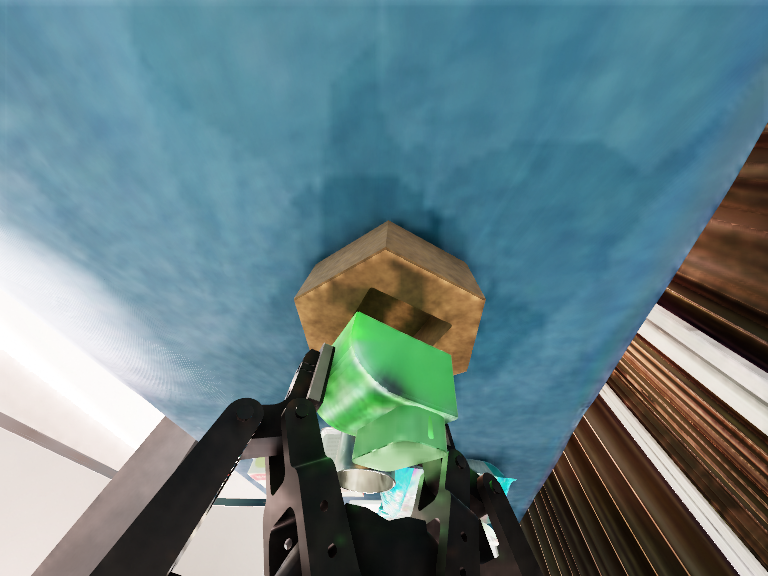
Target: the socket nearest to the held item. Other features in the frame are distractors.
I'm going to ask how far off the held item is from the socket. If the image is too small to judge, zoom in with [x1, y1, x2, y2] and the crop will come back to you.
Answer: [230, 160, 550, 480]
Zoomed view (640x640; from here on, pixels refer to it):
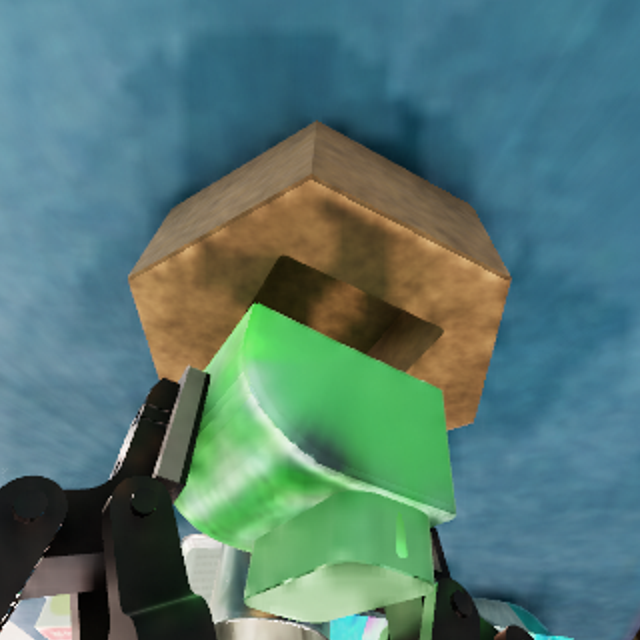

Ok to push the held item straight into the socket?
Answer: Not yet. Swing the held item's rear end 3° right and 7° toward the camera, pivoting on its leading end. Turn it 3° counterclockwise, as seen from its rear end. Shift the held item 5.9 mm right and 3.3 mm away from the camera. Then slide it straight in.

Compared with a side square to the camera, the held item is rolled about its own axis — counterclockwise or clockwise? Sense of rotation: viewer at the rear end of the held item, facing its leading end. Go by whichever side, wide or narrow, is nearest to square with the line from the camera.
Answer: Clockwise
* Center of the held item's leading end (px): (297, 399)
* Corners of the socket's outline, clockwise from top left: (281, 253), (446, 330), (343, 436), (203, 382)
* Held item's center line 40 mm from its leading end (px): (277, 538)
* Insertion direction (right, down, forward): [0.05, -0.55, 0.83]
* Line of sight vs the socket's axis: 46°

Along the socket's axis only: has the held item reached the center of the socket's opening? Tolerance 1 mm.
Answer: No
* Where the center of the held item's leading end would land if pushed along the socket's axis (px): (301, 350)
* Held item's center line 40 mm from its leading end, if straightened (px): (285, 531)
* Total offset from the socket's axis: 6.7 mm
